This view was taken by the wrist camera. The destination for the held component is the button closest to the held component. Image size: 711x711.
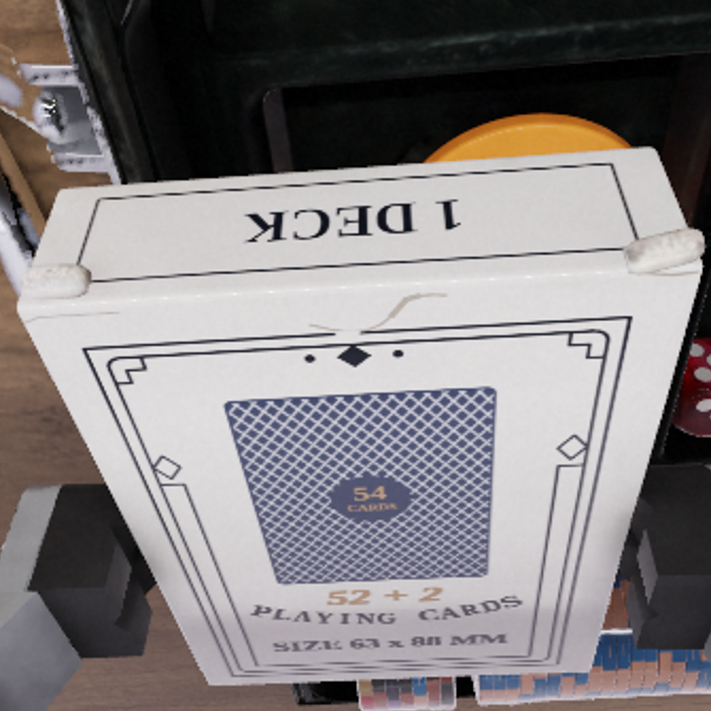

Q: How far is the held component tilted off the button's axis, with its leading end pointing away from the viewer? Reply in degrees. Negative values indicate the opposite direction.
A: -1
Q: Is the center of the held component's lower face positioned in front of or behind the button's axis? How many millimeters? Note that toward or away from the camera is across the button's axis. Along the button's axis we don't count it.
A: in front, 10.6 mm
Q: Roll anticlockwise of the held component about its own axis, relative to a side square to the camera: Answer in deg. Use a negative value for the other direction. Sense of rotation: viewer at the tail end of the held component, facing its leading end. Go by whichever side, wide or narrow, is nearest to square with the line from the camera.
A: 3
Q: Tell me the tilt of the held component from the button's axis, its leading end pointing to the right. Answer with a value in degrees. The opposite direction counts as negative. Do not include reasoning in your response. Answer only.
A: 1
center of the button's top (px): x=524, y=240
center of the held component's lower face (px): x=377, y=424
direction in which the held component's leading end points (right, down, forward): [0.00, -0.74, 0.68]
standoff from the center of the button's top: 47.6 mm
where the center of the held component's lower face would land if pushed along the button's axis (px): x=368, y=219
